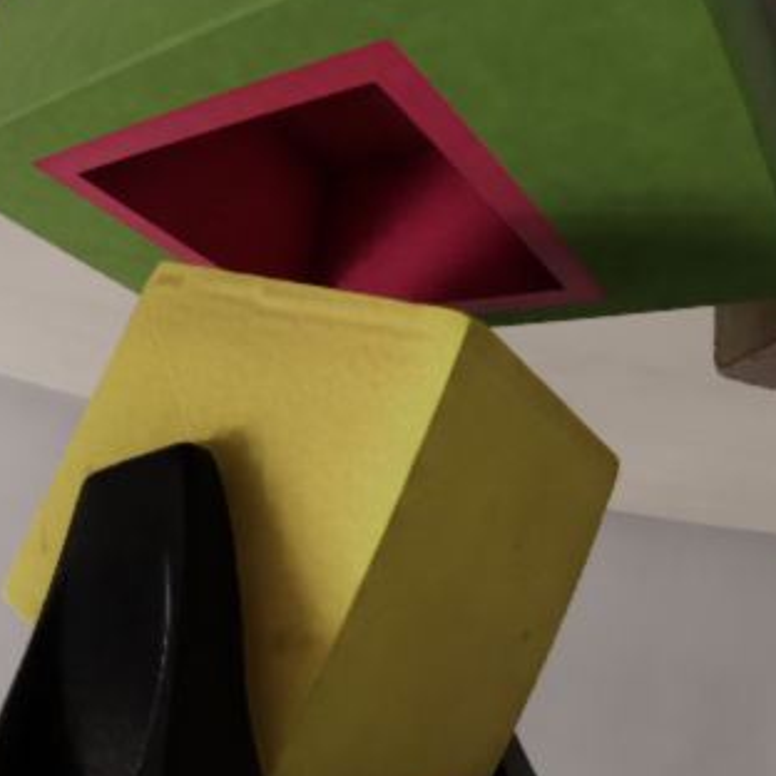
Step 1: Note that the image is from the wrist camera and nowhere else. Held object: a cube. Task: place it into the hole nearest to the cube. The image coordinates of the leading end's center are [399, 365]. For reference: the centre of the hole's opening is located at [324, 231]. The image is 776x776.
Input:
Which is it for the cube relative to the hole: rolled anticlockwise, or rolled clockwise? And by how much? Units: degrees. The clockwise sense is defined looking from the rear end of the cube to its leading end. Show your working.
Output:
Across its leading end, its midline runs from [272, 335] to [565, 402]
Matched to the hole, that would run from [273, 336] to [564, 401]
So it's rolled about 1° clockwise
Answer: clockwise, 1°
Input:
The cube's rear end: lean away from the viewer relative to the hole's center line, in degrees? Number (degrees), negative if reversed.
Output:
+7
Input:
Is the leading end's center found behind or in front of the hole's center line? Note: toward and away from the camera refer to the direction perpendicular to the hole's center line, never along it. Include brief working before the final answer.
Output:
Leading end at [399, 365], hole at [324, 231]
Gap along the axis ≈ 18.9 mm
Pushed straight in, it lands at [416, 259]
Its miss has a component of 10.9 px away from the viewer
Scale that way ≈ 2.65 px/mm
Offset = 10.9 / 2.65 = 4.1 mm
Answer: behind
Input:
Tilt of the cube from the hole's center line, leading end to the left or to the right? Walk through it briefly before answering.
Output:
Leading end at [399, 365]
50 mm back along its center line: [272, 655]
If it were straight, that would be at [339, 680]
The difference has a component of 70.1 px to the left
At about 6.7 px/mm, that's 70.1 / 6.7 = 10.5 mm
Its rear end leans asin(10.5 / 50) = 12° that way, so its leading end points to the right
Answer: right
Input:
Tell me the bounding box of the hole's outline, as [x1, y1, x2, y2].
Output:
[76, 79, 567, 317]
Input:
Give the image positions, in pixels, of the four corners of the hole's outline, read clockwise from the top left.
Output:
[76, 174], [373, 79], [567, 289], [296, 317]
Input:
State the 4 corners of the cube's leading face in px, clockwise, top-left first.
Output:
[159, 258], [472, 310], [624, 462], [360, 394]
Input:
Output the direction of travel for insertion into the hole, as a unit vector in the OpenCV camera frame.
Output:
[0.21, -0.88, 0.42]
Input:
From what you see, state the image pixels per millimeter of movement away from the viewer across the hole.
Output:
2.7
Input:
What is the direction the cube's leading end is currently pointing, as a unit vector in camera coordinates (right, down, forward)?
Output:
[0.40, -0.87, 0.28]
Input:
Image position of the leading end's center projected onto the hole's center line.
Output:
[301, 338]
